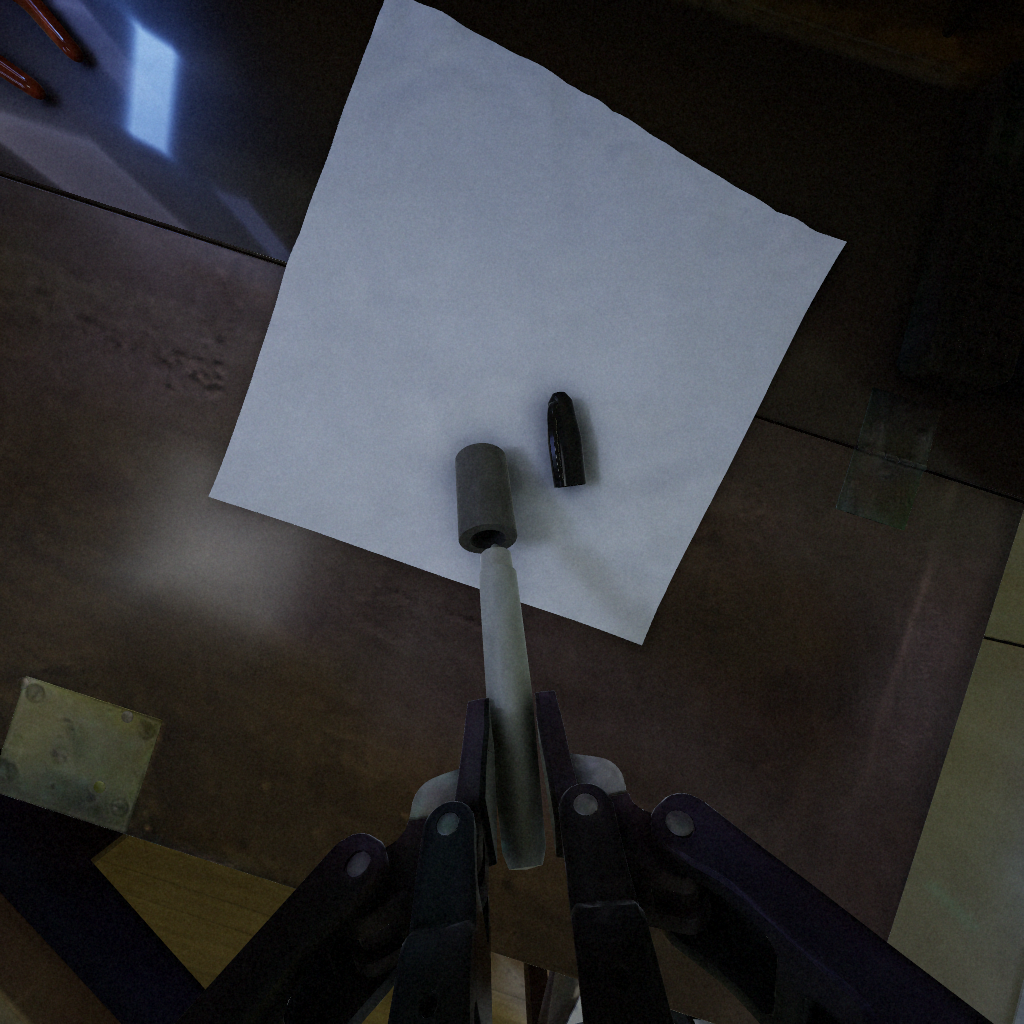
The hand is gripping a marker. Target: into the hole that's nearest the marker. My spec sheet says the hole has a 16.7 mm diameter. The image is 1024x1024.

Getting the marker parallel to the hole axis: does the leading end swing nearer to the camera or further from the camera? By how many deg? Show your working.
If it were straight, the marker would be seen about 60° from end-on
It's seen about 52° from end-on
Its back end leans 60 - 52 = 8° nearer to the camera, so its leading end points further from the camera
Answer: Nearer, 8°
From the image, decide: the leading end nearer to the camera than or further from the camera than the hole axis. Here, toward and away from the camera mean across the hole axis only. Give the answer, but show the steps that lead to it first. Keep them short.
Leading end at (494, 544), hole at (488, 539)
Gap along the axis ≈ 4.8 mm
Pushed straight in, it lands at (493, 535)
Its miss has a component of 3.6 px nearer to the camera
Scale that way ≈ 1.12 px/mm
Offset = 3.6 / 1.12 = 3.2 mm
Answer: Nearer
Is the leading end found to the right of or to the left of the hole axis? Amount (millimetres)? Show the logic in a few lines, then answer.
Leading end at (494, 544), hole at (488, 539)
Gap along the axis ≈ 4.8 mm
Pushed straight in, it lands at (493, 535)
Its miss has a component of 6.0 px to the right
Scale that way ≈ 2.18 px/mm
Offset = 6.0 / 2.18 = 2.8 mm
Answer: Right, 2.8 mm
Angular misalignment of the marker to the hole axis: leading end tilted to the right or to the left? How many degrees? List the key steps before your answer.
Leading end at (494, 544)
50 mm back along its center line: (504, 653)
If it were straight, that would be at (506, 659)
The difference has a component of 1.4 px to the left
At about 2.7 px/mm, that's 1.4 / 2.7 = 0.5 mm
Its back end leans asin(0.5 / 50) = 1° that way, so its leading end points to the right
Answer: Right, 1°
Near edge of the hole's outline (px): (487, 530)
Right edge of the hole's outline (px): (506, 537)
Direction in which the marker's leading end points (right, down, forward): [-0.10, -0.74, 0.67]
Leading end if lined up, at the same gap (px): (489, 548)
